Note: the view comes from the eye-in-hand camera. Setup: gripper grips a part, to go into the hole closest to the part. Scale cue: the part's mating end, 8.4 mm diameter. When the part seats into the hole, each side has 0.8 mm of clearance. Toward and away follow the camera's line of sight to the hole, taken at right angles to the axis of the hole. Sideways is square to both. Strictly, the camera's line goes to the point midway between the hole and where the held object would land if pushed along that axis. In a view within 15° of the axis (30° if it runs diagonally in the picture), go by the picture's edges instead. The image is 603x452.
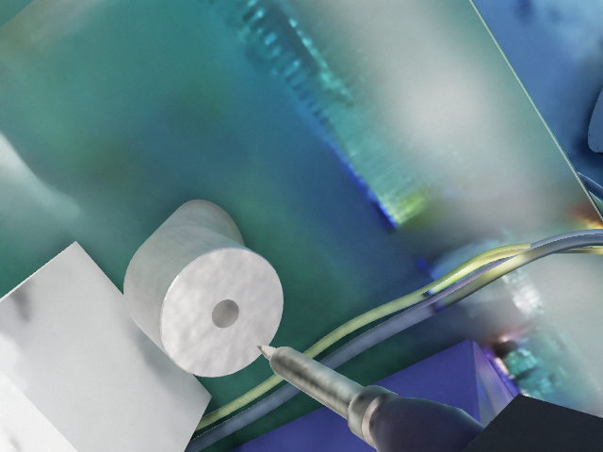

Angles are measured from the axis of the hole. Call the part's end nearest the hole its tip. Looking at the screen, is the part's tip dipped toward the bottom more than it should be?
Yes
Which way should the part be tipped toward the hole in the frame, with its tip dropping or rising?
rising
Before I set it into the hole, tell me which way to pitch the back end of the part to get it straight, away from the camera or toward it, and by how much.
Away from the camera by 7°
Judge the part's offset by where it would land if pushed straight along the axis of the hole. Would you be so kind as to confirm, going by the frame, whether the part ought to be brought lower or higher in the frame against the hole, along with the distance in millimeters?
Higher, 2.0 mm
